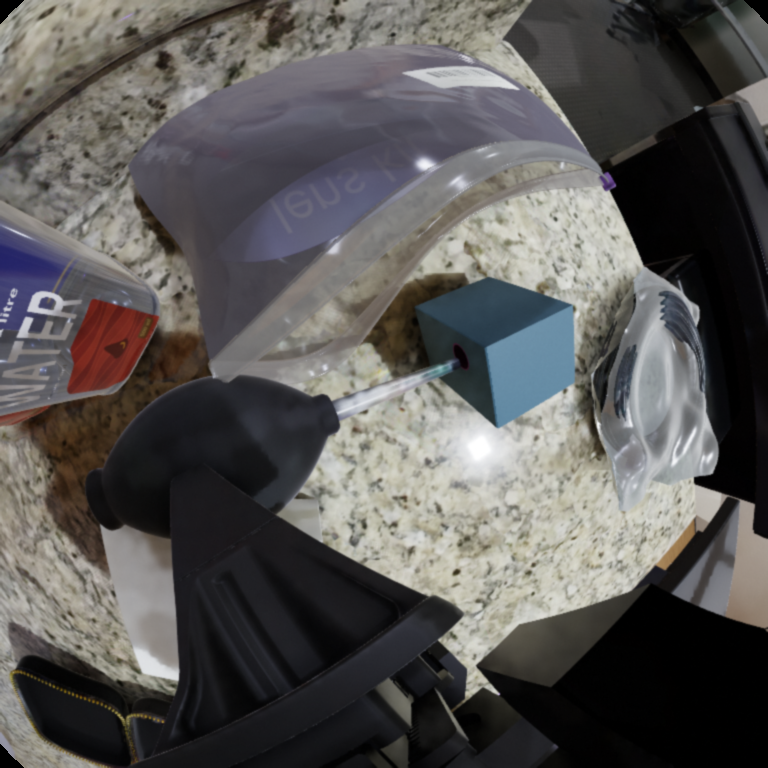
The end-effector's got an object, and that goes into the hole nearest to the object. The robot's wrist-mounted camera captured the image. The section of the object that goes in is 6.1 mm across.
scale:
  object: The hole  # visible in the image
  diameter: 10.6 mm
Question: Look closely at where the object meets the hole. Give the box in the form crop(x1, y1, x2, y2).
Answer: crop(370, 300, 480, 410)
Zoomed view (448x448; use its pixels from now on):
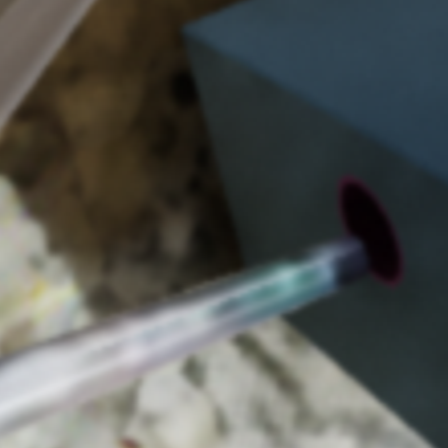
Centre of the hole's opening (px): (369, 231)
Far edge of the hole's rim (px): (352, 240)
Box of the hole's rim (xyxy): [340, 182, 399, 281]
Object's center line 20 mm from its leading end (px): (193, 321)
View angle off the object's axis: 59 degrees
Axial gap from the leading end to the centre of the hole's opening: 1 mm
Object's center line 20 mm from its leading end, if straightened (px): (188, 337)
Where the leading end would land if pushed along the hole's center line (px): (370, 249)
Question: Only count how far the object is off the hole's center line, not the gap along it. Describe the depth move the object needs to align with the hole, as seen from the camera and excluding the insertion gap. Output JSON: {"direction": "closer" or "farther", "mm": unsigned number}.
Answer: {"direction": "closer", "mm": 2}
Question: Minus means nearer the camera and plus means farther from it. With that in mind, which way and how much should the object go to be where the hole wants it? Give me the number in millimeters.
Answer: -2 mm
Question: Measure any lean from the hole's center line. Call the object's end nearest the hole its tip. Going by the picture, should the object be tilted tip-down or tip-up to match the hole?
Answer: tip-up
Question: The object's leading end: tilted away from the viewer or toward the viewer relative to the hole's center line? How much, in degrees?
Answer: 10 degrees away
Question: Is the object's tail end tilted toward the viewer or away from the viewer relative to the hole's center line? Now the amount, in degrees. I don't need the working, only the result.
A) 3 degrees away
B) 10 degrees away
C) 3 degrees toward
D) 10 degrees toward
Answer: D
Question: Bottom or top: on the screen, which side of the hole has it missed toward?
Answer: bottom
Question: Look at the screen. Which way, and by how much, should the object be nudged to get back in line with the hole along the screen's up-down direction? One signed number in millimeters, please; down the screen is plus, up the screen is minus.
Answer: -2 mm
